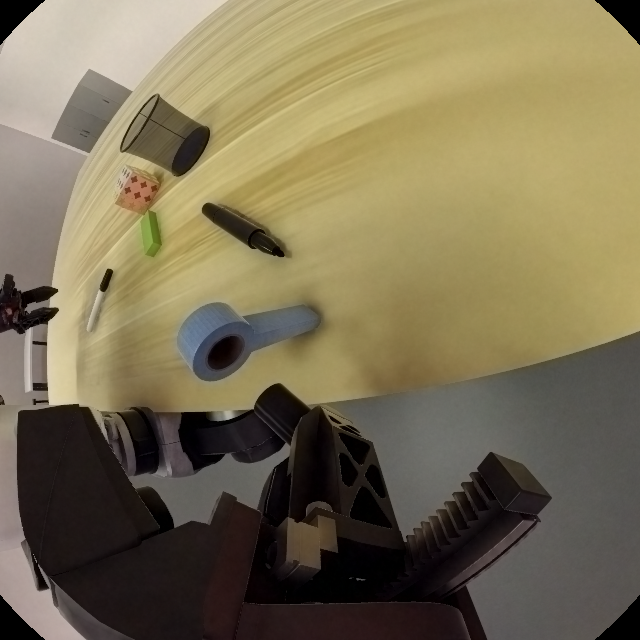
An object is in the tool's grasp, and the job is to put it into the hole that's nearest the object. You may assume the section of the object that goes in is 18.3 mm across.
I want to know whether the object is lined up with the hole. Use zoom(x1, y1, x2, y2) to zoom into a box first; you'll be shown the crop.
zoom(190, 310, 340, 460)
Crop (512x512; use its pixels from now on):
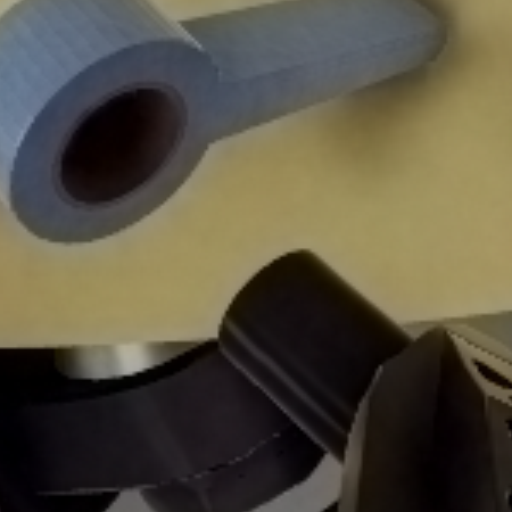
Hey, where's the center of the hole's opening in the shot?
[121, 147]
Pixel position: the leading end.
[268, 301]
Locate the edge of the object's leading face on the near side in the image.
[246, 278]
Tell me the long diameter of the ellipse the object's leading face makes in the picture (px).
136 px
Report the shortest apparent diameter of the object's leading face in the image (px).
59 px
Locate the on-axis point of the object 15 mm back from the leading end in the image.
[347, 373]
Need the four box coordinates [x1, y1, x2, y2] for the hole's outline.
[60, 88, 179, 203]
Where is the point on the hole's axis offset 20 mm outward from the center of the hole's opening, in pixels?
[199, 234]
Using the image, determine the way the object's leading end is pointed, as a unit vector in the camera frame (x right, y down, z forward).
[-0.74, -0.50, 0.45]
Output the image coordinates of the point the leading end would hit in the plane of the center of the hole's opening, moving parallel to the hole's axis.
[129, 150]
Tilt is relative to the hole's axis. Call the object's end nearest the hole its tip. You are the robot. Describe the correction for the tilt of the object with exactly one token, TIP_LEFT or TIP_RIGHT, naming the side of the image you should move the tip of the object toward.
TIP_RIGHT
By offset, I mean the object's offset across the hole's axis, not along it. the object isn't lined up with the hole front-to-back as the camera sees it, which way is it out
back, away from the camera
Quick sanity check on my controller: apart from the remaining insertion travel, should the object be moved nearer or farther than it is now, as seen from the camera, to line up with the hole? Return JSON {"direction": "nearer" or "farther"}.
{"direction": "nearer"}
